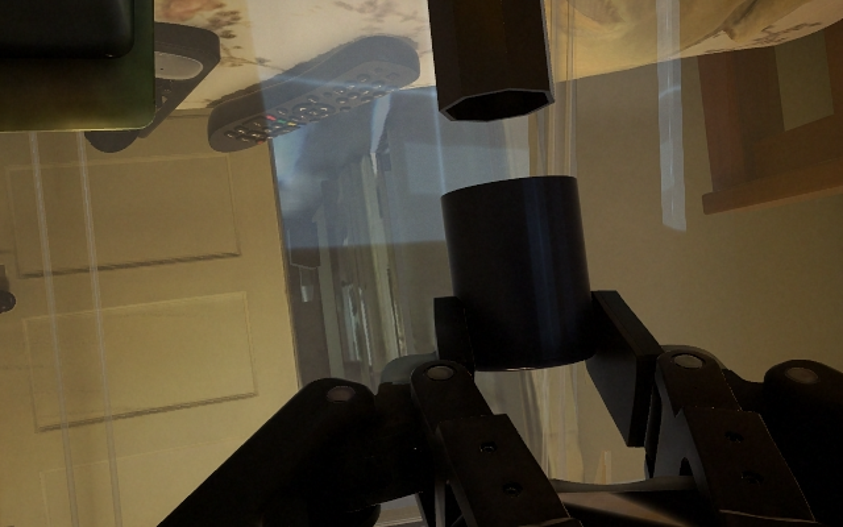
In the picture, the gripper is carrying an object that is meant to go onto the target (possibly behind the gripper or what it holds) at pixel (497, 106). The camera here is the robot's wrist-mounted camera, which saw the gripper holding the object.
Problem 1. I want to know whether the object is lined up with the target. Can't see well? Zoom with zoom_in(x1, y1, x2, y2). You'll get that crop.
zoom_in(290, 0, 740, 450)
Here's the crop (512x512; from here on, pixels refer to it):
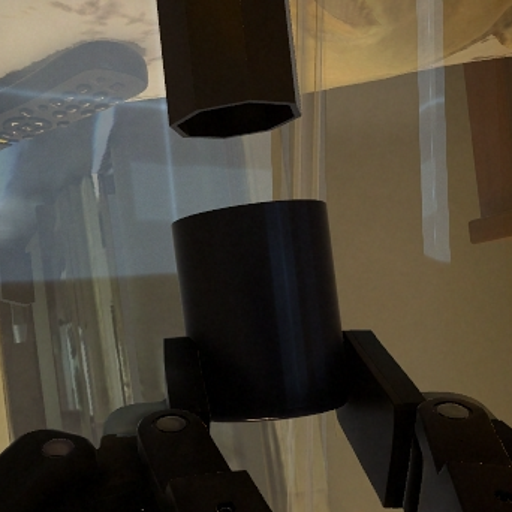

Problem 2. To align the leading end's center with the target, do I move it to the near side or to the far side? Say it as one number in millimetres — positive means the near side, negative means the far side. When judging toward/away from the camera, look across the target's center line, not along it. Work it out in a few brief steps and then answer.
Leading end at x=247, y=214, target at x=236, y=121
Gap along the axis ≈ 19.5 mm
Pushed straight on, it lands at x=238, y=128
Its miss has a component of 7.9 px to the far side
Scale that way ≈ 1.17 px/mm
Offset = 7.9 / 1.17 = 6.8 mm
=> +6.8

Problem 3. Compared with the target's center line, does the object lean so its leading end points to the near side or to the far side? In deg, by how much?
1 degree to the near side

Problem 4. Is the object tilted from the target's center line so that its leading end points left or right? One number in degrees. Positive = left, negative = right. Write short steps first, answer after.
Leading end at x=247, y=214
30 mm back along its center line: x=264, y=348
If it were straight, that would be at x=262, y=348
The difference has a component of 2.1 px right
At about 4.56 px/mm, that's 2.1 / 4.56 = 0.5 mm
Its back end leans asin(0.5 / 30) = 1° that way, so its leading end points left
=> +1

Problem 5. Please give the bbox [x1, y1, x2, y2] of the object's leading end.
[171, 199, 326, 228]

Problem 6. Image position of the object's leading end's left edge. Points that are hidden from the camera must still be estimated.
x=171, y=225

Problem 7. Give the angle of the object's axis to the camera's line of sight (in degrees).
83

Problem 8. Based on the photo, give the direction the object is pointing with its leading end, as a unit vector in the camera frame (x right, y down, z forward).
[-0.12, -0.99, 0.03]

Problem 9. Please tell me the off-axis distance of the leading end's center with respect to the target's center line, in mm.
6.8
